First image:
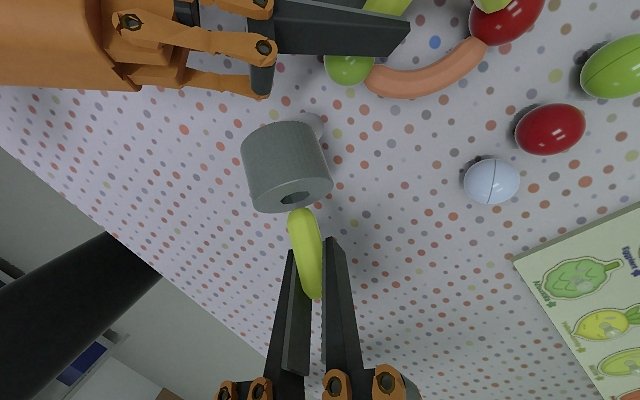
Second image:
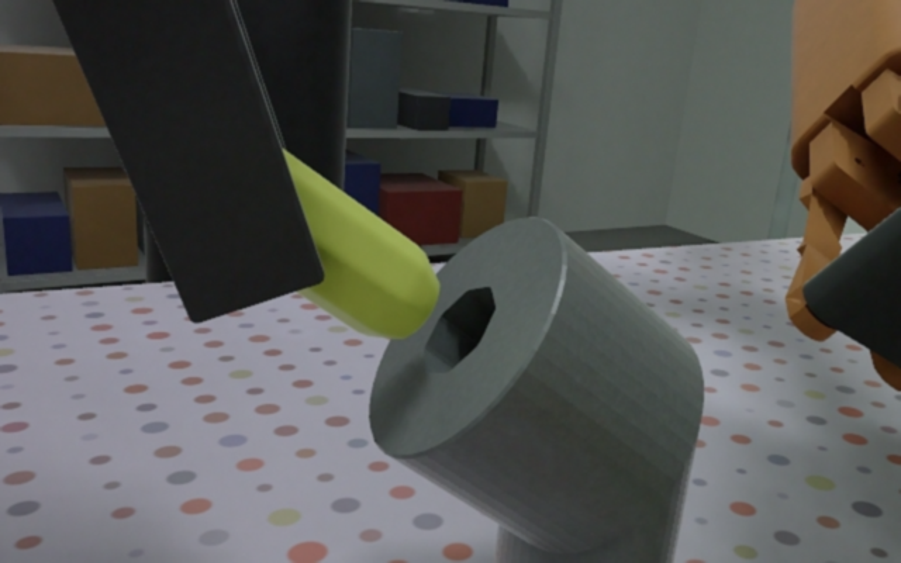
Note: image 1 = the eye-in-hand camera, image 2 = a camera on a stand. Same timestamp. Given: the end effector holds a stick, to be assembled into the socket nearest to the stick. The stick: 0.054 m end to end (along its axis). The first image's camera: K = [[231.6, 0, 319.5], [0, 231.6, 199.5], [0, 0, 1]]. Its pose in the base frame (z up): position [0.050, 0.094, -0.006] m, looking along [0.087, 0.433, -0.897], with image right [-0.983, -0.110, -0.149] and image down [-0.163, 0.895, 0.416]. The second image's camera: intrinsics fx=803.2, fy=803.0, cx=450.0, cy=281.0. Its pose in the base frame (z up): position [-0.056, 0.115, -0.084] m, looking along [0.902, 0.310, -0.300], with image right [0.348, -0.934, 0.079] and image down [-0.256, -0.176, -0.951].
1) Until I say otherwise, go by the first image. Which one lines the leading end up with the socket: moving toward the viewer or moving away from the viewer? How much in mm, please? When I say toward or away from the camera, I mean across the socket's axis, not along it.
1.8 mm toward

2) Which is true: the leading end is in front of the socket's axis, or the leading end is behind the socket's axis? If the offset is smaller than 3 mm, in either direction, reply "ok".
ok

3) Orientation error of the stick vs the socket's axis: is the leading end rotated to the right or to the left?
right

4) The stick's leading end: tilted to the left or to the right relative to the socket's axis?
right

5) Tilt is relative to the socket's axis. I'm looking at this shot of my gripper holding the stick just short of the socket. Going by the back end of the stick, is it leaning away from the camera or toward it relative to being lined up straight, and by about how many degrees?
Away from the camera, 3.4°

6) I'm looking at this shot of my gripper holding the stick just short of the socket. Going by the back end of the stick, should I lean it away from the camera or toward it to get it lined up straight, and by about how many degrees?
Toward the camera, 3.4°
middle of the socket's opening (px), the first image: [295, 197]
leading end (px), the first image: [298, 210]
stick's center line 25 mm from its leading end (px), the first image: [308, 248]
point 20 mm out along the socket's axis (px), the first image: [304, 227]
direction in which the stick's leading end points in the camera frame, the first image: [-0.27, -0.93, 0.24]
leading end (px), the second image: [420, 311]
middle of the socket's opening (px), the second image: [458, 329]
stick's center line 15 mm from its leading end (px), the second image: [355, 266]
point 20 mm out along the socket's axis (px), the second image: [377, 269]
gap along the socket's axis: 7.9 mm
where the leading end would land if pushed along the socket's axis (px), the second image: [451, 334]
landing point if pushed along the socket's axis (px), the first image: [295, 198]

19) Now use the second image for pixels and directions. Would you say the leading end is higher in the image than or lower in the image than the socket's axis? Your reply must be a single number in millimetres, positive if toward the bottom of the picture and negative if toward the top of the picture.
+1.4
